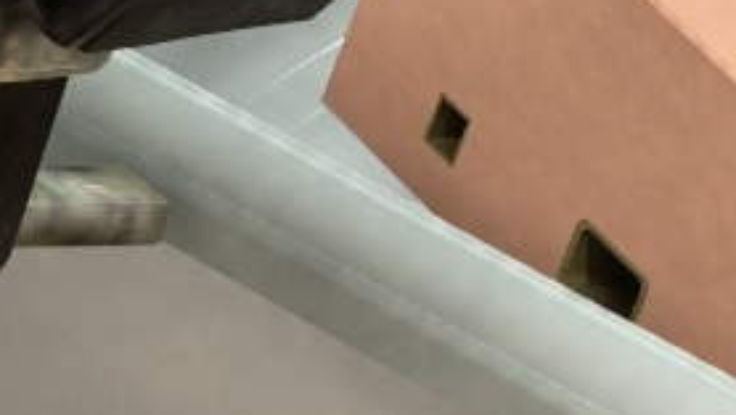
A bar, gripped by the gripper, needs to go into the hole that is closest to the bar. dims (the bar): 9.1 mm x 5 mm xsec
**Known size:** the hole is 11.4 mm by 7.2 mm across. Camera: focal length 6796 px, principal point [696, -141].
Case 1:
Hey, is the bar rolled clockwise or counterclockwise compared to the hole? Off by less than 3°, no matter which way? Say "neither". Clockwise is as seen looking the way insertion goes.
Counterclockwise

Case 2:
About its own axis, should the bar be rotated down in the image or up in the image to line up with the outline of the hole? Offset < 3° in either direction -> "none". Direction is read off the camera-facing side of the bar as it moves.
Down

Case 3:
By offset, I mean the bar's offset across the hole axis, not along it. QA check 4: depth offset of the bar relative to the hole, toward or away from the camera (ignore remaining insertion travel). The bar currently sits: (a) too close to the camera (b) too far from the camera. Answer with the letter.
a

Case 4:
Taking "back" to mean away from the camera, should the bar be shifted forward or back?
back

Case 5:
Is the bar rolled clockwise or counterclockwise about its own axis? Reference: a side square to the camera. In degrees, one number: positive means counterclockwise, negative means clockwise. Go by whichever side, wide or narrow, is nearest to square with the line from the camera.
-26

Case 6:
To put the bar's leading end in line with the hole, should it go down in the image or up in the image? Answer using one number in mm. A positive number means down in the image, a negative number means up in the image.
+8

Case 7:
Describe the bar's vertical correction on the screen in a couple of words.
Move it down
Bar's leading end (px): [143, 204]
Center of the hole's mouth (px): [602, 283]
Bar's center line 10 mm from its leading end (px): [57, 206]
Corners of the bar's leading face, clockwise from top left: [124, 161], [174, 201], [161, 248], [112, 208]
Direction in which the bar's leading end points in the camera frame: [0.77, 0.02, 0.64]
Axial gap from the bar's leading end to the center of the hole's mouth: 61 mm
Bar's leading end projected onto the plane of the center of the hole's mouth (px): [629, 206]
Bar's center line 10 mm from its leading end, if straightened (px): [58, 204]
